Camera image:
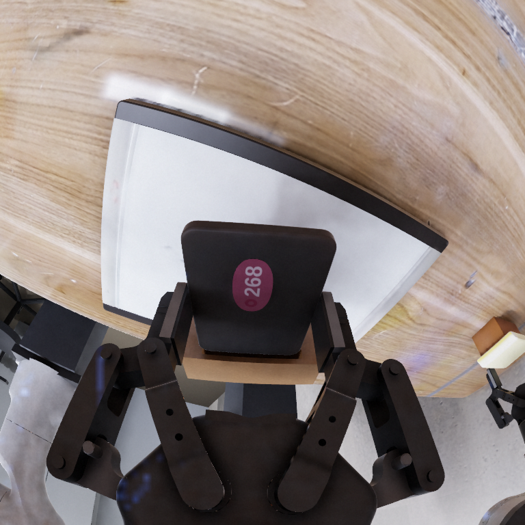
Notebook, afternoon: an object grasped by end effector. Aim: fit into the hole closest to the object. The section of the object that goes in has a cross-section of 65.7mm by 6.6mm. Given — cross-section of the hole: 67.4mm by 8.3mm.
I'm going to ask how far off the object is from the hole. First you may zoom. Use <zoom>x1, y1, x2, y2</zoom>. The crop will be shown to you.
<zoom>110, 160, 330, 380</zoom>
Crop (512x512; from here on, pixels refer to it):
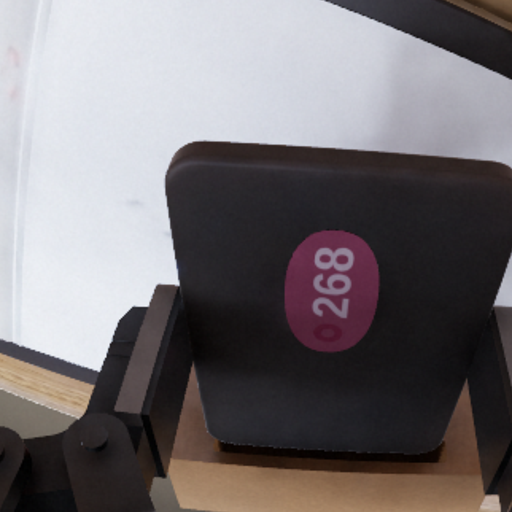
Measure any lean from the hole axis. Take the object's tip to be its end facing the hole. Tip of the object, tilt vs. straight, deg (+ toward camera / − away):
-3°
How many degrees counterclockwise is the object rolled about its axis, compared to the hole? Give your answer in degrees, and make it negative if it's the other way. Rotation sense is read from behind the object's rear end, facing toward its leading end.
0
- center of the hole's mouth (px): (330, 447)
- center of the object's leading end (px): (324, 441)
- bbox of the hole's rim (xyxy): [212, 427, 447, 463]
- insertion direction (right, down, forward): [-0.07, 0.78, 0.63]
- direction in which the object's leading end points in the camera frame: [-0.08, 0.74, 0.67]
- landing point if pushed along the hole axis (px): (324, 445)
